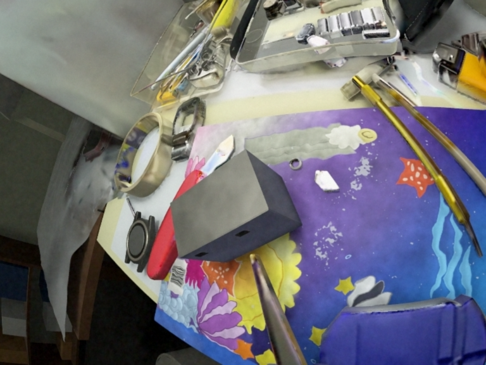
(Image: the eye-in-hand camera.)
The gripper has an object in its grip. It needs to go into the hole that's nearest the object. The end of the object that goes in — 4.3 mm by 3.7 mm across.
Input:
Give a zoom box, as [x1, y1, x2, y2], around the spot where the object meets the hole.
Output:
[190, 200, 320, 330]
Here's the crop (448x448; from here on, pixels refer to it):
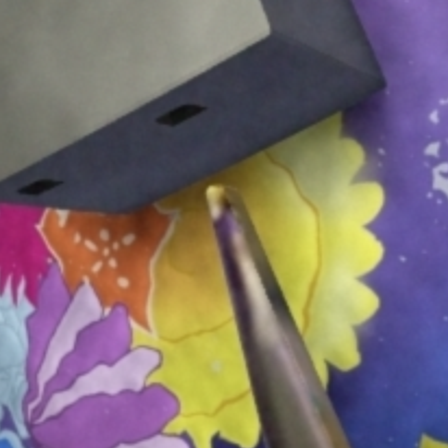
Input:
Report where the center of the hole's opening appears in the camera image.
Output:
(179, 114)
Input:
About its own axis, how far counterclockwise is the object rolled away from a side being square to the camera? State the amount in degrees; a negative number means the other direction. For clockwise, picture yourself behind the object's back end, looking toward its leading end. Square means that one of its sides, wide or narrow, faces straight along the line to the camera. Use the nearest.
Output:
30.2
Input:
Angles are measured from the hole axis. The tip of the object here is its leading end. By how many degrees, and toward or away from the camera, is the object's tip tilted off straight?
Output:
10.6 degrees, away from the camera.
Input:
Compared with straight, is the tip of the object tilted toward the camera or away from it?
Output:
The tip is tilted 10.6° away from the camera.
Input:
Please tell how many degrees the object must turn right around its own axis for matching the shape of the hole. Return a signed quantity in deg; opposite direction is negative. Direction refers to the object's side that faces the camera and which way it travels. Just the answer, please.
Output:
2.2
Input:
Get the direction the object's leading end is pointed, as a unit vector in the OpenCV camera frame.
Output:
[-0.27, -0.69, 0.67]
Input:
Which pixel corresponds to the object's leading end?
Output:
(218, 185)
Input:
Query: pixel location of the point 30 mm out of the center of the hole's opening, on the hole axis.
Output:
(256, 357)
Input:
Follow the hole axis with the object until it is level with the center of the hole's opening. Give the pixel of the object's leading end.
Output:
(190, 97)
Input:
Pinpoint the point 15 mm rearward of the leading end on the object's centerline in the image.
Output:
(261, 309)
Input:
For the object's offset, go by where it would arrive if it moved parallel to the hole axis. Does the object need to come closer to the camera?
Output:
No.
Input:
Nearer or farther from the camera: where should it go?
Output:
farther
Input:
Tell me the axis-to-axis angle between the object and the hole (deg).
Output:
10.7
